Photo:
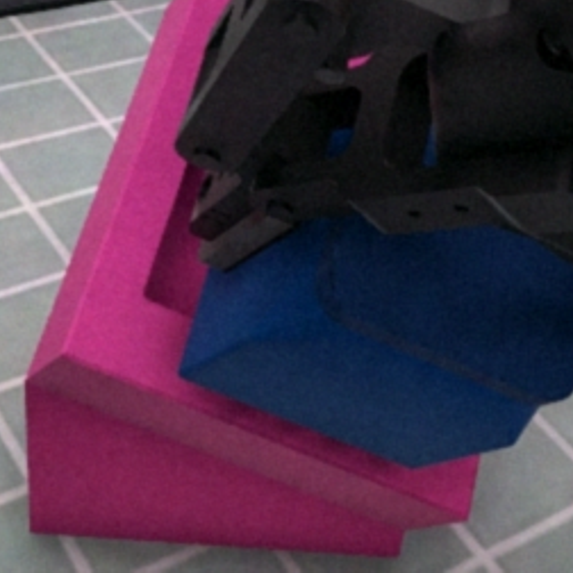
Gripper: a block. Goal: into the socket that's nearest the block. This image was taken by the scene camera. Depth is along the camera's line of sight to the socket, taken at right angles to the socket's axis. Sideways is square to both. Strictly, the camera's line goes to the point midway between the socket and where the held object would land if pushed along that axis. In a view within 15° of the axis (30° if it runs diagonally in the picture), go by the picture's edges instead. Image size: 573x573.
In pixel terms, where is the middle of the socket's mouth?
(304, 227)
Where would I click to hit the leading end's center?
(330, 299)
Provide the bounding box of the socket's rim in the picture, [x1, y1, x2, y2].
[141, 58, 442, 403]
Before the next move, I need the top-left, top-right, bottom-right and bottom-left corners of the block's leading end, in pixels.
(247, 133), (460, 234), (415, 471), (175, 377)
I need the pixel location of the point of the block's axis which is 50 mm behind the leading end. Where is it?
(449, 239)
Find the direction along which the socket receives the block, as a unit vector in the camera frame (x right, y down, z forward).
[-0.44, 0.33, 0.84]
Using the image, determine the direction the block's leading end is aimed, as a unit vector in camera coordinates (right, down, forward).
[-0.45, 0.33, 0.83]
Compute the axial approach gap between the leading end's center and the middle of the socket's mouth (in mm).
5.5 mm
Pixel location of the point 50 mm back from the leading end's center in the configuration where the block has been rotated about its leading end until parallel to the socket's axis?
(447, 239)
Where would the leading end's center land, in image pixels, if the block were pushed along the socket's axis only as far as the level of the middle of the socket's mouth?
(319, 305)
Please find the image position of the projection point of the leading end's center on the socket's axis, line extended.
(314, 221)
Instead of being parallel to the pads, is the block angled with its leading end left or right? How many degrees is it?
0°
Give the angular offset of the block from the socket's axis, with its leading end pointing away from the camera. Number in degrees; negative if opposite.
-1
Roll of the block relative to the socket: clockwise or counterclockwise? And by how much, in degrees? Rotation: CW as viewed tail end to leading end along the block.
Counterclockwise, 1°
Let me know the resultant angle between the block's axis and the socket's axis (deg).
1°
